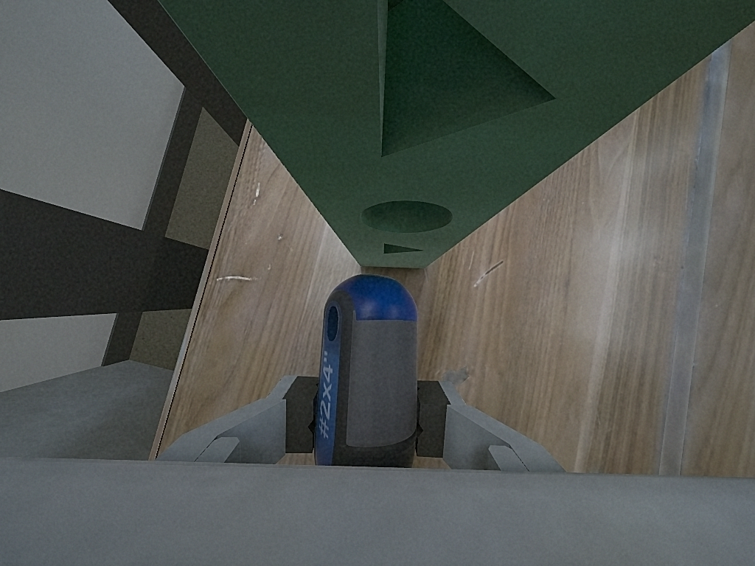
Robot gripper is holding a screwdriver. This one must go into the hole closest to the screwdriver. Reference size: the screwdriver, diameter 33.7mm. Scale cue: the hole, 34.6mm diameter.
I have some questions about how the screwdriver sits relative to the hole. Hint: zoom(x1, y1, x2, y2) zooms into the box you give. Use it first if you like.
zoom(140, 150, 520, 530)
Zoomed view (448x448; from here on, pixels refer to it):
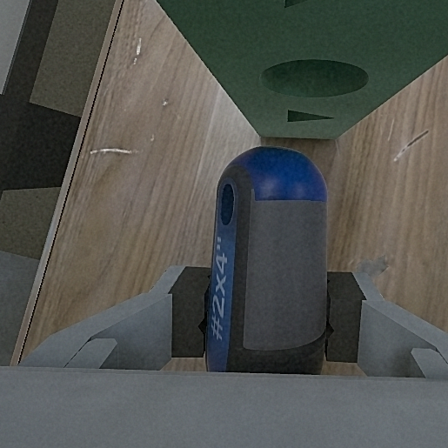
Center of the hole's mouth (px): (312, 82)
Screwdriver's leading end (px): (274, 148)
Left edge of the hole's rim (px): (259, 80)
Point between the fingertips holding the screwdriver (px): (268, 287)
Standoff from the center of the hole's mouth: 22.3 mm
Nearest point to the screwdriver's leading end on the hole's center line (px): (310, 150)
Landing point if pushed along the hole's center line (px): (277, 80)
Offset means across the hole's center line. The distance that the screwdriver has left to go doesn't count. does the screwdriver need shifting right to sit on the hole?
yes
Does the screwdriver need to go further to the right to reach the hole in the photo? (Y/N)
Y
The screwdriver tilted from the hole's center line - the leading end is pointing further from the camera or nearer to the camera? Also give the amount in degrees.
7° further
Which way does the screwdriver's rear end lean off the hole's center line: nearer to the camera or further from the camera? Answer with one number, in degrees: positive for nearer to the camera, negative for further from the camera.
7
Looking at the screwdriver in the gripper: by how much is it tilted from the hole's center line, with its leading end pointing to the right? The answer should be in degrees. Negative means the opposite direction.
-1
